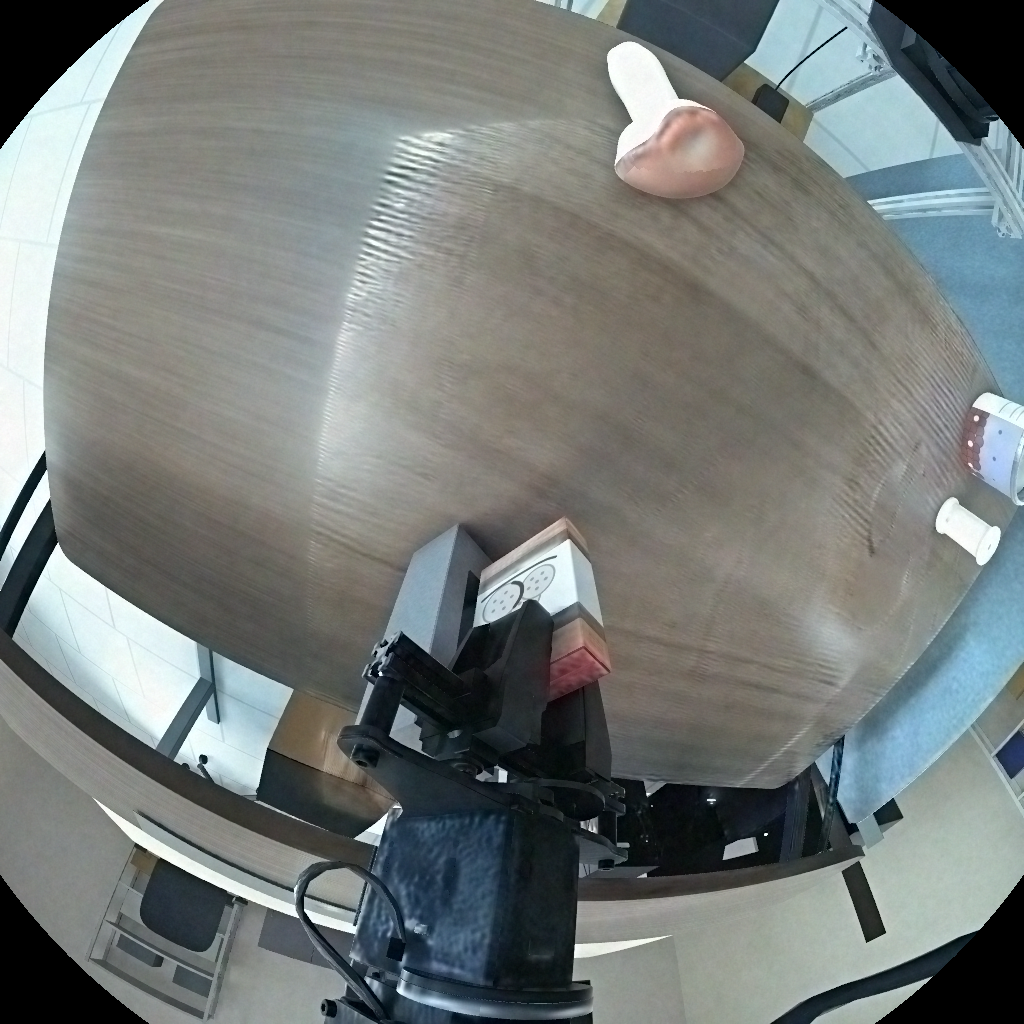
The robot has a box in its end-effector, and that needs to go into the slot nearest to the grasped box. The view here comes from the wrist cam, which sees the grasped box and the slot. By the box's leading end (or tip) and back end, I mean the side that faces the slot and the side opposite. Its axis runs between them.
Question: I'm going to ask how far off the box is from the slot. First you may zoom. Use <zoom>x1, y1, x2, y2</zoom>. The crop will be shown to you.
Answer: <zoom>400, 560, 660, 820</zoom>
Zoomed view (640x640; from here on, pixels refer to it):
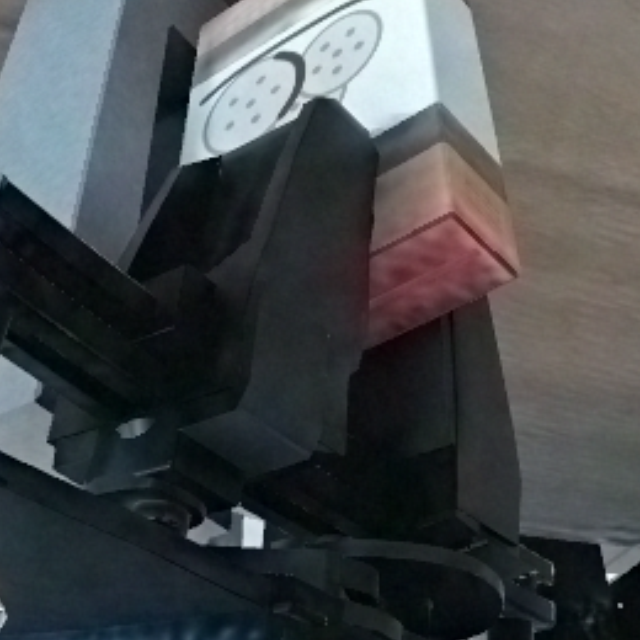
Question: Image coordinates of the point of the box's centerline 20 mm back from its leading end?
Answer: (310, 135)
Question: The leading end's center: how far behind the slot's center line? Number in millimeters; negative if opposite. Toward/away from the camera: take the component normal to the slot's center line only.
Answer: 0.4
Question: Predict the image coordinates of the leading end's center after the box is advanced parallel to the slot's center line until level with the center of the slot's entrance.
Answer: (190, 202)
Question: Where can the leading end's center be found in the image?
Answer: (210, 191)
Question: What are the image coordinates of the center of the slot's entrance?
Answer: (182, 188)
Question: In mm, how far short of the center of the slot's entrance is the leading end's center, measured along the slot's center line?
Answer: 4.0 mm
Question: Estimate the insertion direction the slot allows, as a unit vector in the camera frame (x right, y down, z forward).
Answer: [-0.81, 0.52, 0.26]
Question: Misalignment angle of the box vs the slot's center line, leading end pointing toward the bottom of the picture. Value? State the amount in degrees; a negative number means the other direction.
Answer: 1
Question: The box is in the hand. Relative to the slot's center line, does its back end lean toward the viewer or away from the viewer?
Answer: Toward
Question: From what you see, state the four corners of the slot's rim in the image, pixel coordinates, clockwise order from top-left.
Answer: (169, 20), (224, 79), (201, 409), (120, 347)
